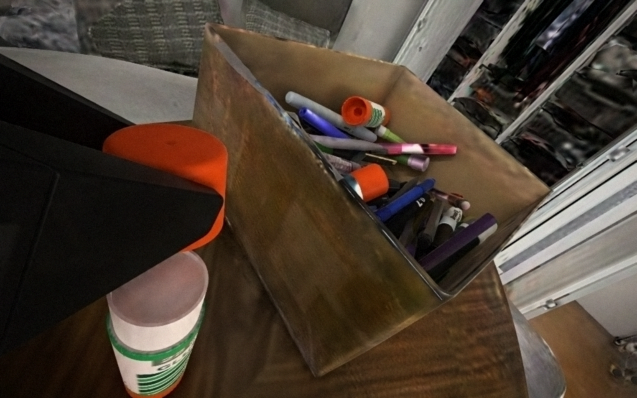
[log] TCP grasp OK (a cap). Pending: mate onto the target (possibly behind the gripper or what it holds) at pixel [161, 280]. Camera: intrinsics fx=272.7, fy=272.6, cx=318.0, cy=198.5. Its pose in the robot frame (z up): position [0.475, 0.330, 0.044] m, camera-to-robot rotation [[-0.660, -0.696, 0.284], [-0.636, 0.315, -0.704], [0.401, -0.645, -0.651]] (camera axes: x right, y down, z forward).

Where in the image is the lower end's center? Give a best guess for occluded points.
[173, 220]
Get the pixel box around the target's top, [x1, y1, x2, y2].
[105, 243, 208, 327]
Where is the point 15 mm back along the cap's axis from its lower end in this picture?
[171, 173]
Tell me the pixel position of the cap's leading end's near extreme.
[170, 254]
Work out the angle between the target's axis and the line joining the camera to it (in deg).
26
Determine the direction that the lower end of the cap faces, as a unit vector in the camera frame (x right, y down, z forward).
[-0.24, 0.82, 0.52]
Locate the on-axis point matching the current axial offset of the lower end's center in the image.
[162, 267]
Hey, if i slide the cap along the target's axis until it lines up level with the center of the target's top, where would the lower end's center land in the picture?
[172, 235]
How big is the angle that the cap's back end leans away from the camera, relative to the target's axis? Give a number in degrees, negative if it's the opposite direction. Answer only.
15
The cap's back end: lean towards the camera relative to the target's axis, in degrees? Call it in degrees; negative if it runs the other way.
-15
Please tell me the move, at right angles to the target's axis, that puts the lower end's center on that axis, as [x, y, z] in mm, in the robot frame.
[-11.4, 8.5, 0.0]
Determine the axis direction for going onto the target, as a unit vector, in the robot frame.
[0.00, 0.00, -1.00]
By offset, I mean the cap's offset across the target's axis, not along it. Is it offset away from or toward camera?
Away
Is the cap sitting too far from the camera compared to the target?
Yes
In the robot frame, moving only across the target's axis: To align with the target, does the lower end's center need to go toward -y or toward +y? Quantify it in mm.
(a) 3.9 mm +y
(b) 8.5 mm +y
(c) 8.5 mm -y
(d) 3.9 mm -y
b
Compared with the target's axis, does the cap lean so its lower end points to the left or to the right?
right
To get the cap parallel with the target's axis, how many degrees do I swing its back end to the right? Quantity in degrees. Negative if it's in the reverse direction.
5
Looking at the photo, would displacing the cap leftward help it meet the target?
Yes
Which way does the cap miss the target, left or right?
right
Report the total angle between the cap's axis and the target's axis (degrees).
16
